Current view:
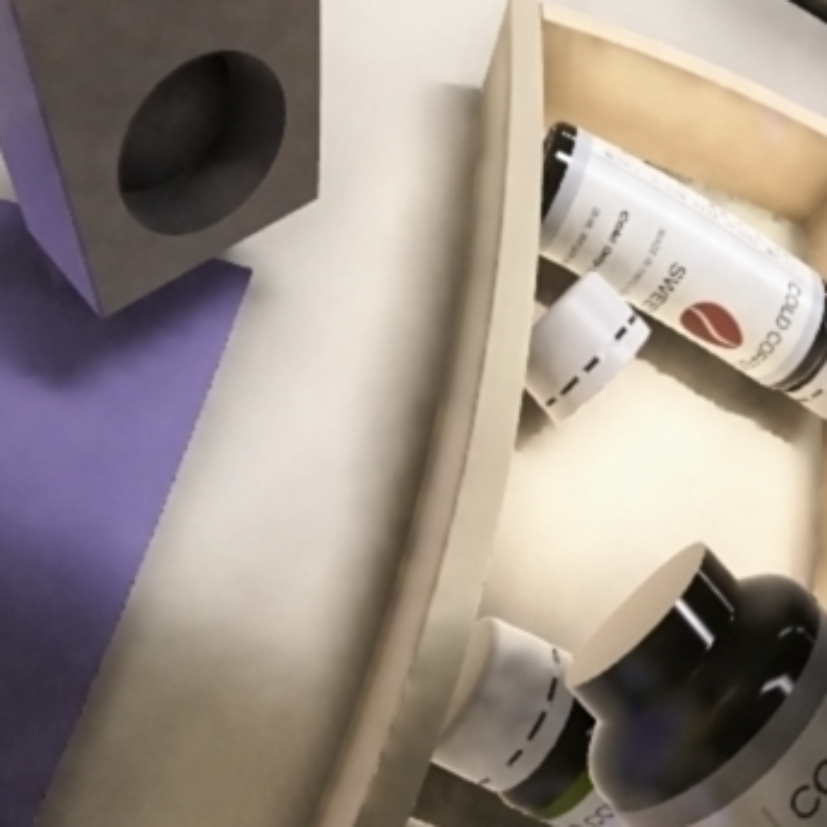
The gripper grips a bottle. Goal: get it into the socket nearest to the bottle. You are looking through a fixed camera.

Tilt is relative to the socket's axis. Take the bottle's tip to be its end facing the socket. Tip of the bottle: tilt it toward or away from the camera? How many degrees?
Away, 4.1°
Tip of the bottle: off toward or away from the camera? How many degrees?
Toward, 4.1°
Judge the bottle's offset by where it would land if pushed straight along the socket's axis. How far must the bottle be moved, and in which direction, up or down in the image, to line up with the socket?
6 mm up
